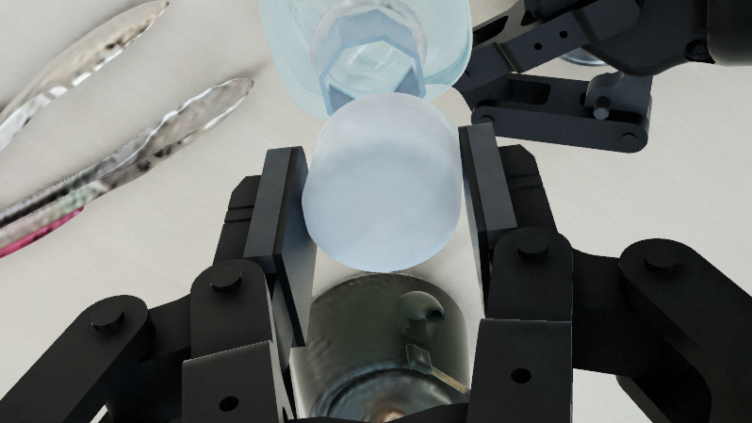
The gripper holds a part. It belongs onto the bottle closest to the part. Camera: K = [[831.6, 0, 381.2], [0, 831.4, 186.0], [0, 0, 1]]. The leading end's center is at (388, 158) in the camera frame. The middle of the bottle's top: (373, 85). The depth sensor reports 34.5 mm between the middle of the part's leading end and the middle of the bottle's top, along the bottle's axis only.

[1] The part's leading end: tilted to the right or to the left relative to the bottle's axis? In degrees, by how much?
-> Right, 6°
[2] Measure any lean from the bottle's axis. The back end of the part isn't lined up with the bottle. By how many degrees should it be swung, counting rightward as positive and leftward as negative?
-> +6°
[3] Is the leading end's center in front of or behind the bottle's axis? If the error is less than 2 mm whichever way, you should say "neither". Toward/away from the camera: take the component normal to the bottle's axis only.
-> neither
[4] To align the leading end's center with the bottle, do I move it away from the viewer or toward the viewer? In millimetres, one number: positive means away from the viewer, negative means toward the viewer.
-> -0.1
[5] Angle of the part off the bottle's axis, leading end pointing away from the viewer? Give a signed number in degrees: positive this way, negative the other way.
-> +2
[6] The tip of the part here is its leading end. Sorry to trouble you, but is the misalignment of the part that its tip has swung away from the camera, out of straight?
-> Yes
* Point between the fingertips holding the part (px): (386, 190)
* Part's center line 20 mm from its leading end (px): (389, 210)
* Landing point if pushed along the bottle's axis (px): (372, 86)
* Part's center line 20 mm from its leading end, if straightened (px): (400, 211)
